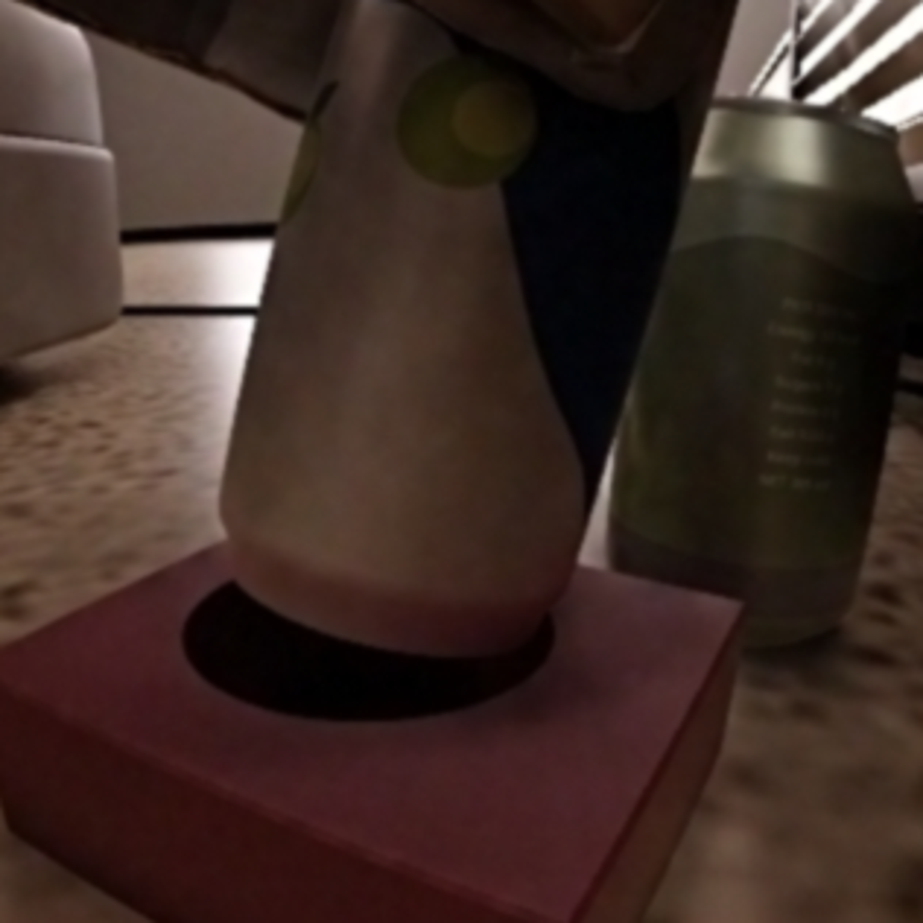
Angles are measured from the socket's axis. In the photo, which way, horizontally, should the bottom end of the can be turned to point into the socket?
Right
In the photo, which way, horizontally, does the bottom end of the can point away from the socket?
Left
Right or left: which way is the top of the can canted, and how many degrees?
Right, 13 degrees
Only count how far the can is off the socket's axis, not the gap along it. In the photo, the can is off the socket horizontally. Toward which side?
The right side
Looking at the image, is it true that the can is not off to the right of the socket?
No
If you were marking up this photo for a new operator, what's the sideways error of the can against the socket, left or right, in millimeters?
Right, 2.2 mm
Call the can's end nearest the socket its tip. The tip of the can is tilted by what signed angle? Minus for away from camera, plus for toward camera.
+4°
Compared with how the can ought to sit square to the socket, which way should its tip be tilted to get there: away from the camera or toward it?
Away from the camera
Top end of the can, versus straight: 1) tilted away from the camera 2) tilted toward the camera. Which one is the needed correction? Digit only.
2
